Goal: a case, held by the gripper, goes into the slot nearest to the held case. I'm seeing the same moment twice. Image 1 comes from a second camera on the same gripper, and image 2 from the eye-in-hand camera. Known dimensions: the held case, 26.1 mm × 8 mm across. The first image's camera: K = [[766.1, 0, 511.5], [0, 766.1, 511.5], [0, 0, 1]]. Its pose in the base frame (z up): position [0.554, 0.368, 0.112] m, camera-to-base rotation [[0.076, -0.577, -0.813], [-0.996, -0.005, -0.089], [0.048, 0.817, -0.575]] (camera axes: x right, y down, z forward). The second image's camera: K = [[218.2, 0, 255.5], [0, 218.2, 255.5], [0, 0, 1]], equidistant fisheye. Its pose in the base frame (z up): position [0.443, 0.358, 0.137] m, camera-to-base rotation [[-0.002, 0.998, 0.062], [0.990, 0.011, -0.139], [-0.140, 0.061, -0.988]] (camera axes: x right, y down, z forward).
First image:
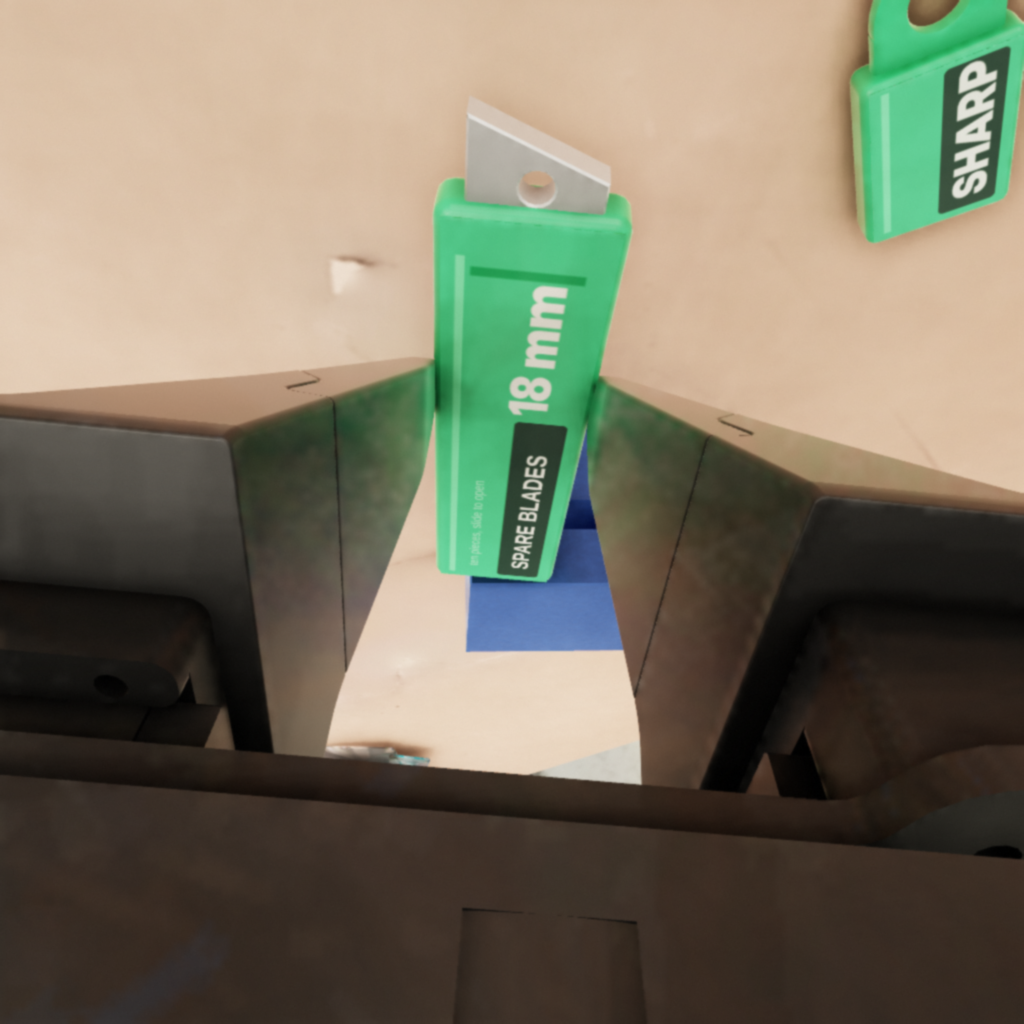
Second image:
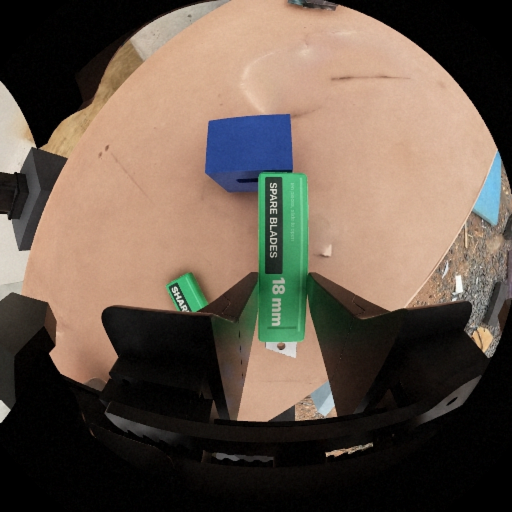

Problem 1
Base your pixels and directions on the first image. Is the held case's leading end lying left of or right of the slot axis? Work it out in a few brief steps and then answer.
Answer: Leading end at (494,566), slot at (555,514)
Gap along the axis ≈ 1.1 mm
Pushed straight in, it lands at (494,568)
Its miss has a component of 51.6 px left
Scale that way ≈ 4.26 px/mm
Offset = 51.6 / 4.26 = 12.1 mm
Answer: left
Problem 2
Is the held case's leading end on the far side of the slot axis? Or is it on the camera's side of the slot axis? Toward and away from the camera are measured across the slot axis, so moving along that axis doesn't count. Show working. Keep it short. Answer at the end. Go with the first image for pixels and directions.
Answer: The first image: leading end at (494,566), slot at (555,514)
The second image: leading end at (282,173), slot at (258,180)
Let g be the gap along the axis, d the offset away from the first image's camera, and s the offset to the right in the first image
s ≈ -12.1 mm
In the first image it looks -14.4 mm out along the axis: 0.59 g + 0.81 d + 0.05 s = -14.4
In the second image it looks -3.8 mm out along the axis: 0.96 g + 0.28 d - 0.02 s = -3.8
Solving: g = 1.0 mm, d = -17.7 mm
Answer: camera's side
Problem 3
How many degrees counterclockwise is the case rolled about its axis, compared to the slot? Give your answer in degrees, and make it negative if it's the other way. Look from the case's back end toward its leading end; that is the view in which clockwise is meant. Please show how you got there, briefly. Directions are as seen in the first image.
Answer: Across its leading end, its midline runs from (438,561) to (550,570)
Matched to the slot, that would run from (437,566) to (550,566)
So it's rolled about 6° clockwise
Answer: -6
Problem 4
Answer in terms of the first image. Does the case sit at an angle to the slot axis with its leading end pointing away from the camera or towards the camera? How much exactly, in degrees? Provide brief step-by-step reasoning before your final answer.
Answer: If it were straight, the case would be seen about 31° from end-on
It's seen about 31° from end-on
Its back end leans 31 - 31 = 0°
Answer: 0°
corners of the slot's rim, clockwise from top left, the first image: (499,499), (607,500), (612,529), (500,528)
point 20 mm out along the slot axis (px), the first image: (566,462)
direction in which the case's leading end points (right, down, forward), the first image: [-0.08, 0.57, 0.82]
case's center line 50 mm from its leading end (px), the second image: (283,266)
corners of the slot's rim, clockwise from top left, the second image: (235,179), (279,177), (280,181), (238,182)
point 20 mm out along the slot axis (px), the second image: (258,211)
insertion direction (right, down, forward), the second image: [0.00, -1.00, -0.06]
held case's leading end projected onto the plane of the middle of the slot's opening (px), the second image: (282,171)
